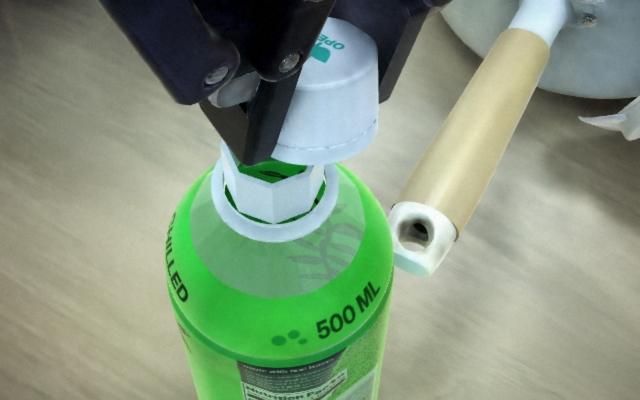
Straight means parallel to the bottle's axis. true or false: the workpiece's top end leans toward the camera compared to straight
false
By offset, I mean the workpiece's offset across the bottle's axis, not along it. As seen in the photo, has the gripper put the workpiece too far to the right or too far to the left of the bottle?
It has put it too far to the right.
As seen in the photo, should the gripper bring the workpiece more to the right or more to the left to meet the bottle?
It should bring it more to the left.
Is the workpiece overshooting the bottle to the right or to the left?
right
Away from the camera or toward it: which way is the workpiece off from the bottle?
toward
